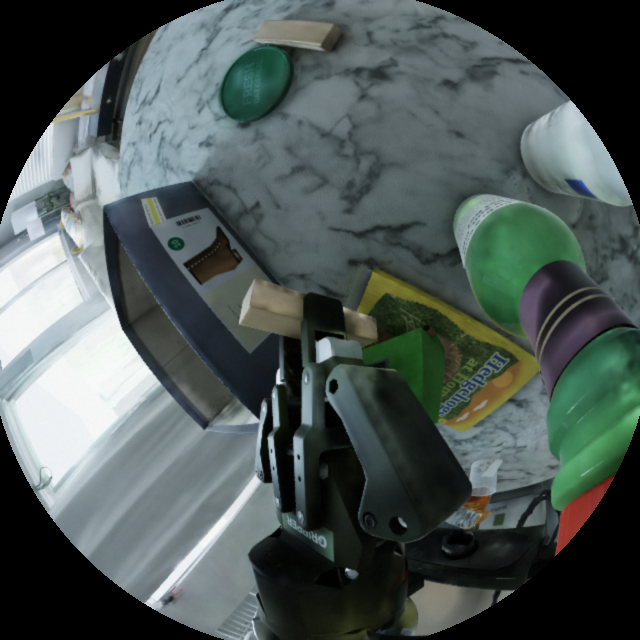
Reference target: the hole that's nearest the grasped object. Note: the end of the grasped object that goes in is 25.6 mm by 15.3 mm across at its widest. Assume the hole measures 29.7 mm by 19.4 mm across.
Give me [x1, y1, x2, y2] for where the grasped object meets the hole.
[190, 170, 460, 440]
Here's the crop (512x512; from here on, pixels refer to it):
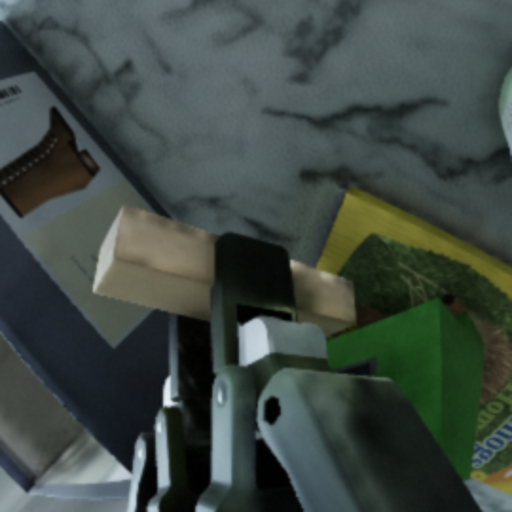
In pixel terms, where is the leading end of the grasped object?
[330, 313]
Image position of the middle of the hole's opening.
[338, 391]
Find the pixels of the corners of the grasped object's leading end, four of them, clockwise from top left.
[306, 304], [354, 279], [357, 324], [307, 344]
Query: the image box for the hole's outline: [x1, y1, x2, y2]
[306, 361, 371, 419]
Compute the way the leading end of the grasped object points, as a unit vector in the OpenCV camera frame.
[0.87, 0.23, 0.44]
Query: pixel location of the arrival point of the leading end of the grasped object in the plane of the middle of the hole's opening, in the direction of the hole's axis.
[386, 363]
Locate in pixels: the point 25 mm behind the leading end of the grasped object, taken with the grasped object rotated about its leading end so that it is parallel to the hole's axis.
[278, 269]
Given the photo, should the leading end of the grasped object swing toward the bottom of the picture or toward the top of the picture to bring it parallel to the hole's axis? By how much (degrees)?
21 deg down
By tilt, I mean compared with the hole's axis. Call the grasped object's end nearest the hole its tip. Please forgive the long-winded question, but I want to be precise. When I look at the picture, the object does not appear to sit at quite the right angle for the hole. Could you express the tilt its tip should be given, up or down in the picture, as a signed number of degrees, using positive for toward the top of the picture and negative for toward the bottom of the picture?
-21°
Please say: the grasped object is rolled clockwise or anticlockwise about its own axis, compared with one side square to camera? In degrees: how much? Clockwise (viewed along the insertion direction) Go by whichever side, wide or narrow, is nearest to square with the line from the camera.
27 deg anticlockwise
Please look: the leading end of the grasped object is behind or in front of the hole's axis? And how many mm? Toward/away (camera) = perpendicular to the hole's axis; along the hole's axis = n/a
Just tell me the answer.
11 mm in front
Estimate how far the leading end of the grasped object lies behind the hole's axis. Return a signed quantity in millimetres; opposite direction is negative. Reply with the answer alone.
-11
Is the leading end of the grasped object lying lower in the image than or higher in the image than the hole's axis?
higher
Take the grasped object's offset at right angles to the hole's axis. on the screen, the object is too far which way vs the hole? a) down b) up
b
